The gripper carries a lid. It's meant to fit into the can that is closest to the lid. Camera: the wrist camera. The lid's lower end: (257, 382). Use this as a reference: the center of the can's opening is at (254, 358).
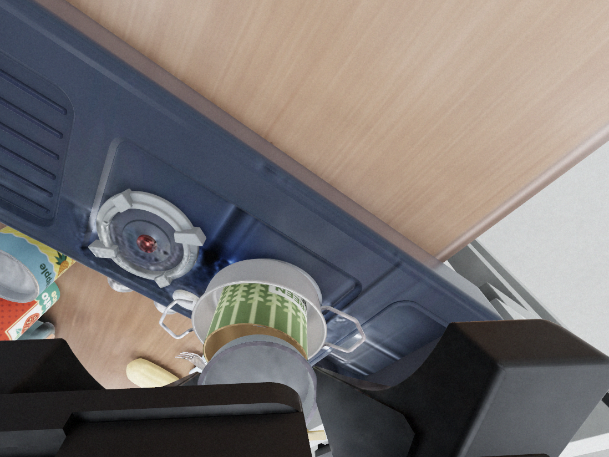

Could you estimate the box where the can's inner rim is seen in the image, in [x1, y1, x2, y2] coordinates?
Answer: [204, 324, 305, 386]

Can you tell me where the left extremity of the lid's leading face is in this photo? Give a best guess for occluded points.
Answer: (204, 377)

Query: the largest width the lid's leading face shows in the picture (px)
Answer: 106 px

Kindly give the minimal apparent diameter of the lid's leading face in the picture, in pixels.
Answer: 92 px

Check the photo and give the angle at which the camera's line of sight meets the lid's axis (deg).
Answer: 39 deg

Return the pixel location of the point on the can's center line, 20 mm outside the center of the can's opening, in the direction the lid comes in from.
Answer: (249, 392)

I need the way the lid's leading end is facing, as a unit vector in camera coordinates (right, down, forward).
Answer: [-0.03, -0.20, 0.98]

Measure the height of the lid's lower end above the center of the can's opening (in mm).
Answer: 14.2 mm

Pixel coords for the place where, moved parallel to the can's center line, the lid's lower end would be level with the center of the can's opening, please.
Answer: (260, 359)

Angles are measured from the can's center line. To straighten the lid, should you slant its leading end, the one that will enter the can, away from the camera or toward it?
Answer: toward

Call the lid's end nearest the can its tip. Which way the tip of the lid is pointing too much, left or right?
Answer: It points too much to the left.

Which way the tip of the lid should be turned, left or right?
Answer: It should be turned to the right.
